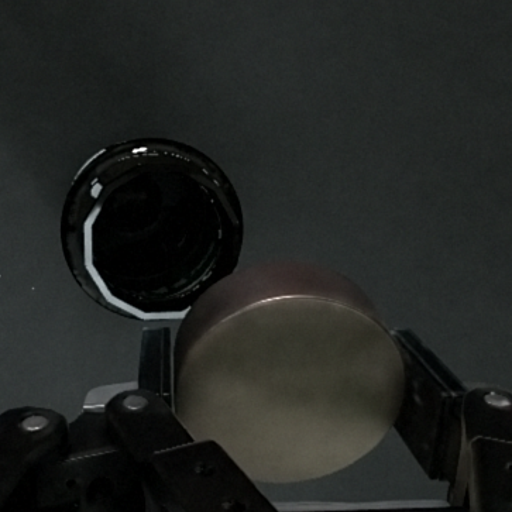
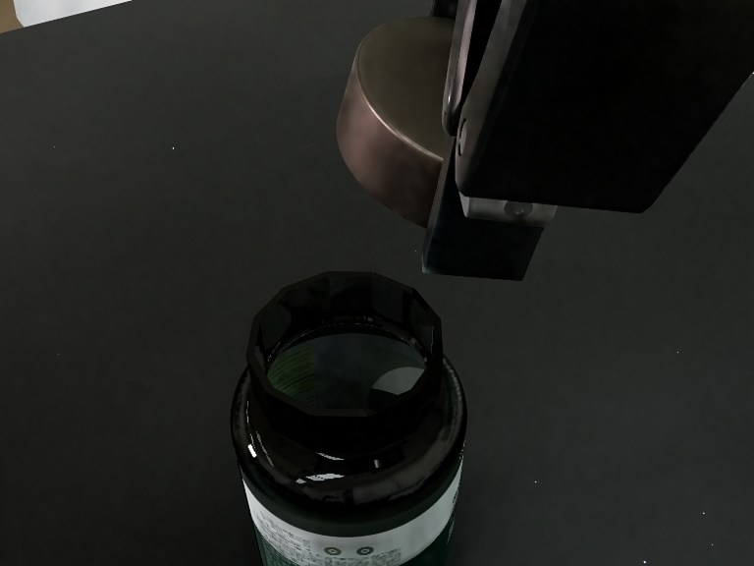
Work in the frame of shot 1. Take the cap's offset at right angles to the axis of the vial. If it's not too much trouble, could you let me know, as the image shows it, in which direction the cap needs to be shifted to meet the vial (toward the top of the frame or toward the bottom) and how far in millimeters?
Toward the top of the frame, 24.1 mm
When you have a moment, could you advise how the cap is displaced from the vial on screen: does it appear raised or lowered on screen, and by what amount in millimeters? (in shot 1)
Lowered, 24.1 mm
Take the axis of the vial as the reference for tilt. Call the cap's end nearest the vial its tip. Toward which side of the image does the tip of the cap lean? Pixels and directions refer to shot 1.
Right
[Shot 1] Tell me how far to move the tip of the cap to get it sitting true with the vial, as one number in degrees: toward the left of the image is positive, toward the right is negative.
7°
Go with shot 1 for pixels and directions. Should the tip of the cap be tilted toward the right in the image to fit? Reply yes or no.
no
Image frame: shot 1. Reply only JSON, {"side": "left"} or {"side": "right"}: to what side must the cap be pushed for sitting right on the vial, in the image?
{"side": "left"}
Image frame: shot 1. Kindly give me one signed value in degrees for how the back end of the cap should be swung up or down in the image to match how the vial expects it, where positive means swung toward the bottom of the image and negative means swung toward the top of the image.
-16°
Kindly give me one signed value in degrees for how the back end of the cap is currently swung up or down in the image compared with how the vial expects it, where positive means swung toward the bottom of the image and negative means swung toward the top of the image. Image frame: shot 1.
+16°
